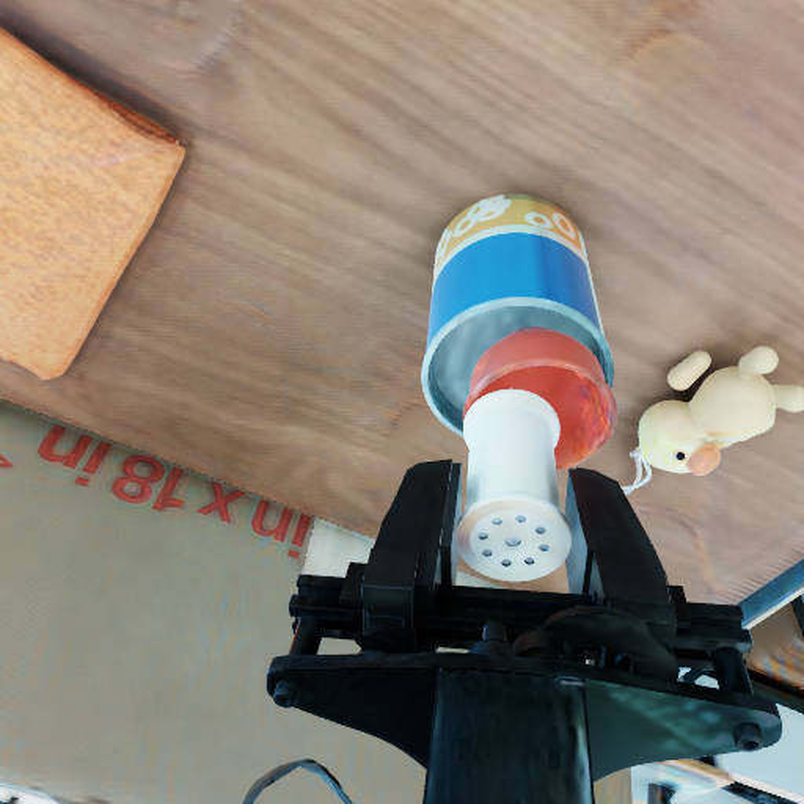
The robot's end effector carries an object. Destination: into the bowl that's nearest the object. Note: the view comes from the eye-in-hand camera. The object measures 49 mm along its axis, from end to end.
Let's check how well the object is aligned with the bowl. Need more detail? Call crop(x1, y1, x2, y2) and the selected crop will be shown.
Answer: crop(290, 240, 680, 630)
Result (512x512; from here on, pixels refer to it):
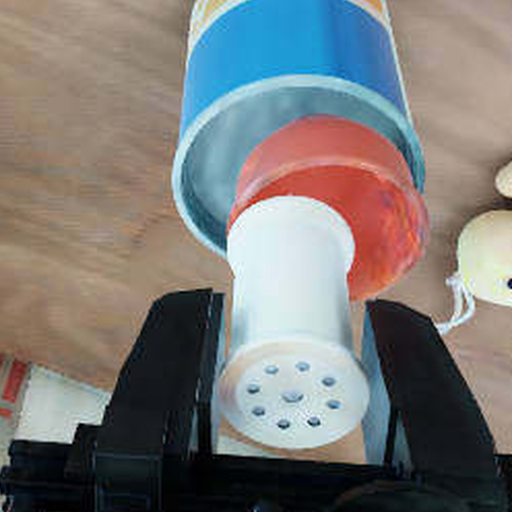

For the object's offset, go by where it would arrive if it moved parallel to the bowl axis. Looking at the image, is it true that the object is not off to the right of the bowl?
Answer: Yes

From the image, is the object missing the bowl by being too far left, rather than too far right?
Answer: Yes

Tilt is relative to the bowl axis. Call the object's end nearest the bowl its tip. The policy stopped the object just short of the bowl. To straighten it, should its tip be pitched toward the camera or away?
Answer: Its tip should be pitched toward the camera.
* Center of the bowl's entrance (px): x=326, y=237
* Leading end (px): x=289, y=247
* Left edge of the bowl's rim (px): x=236, y=243
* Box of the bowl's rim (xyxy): [236, 166, 419, 301]
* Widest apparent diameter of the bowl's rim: 183 px
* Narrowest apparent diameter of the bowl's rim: 133 px
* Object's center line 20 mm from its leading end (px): x=290, y=301
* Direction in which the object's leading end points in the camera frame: [0.11, -0.55, 0.83]
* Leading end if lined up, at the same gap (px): x=327, y=246
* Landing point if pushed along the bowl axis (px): x=289, y=239
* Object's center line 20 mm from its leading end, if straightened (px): x=292, y=309
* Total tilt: 7 degrees
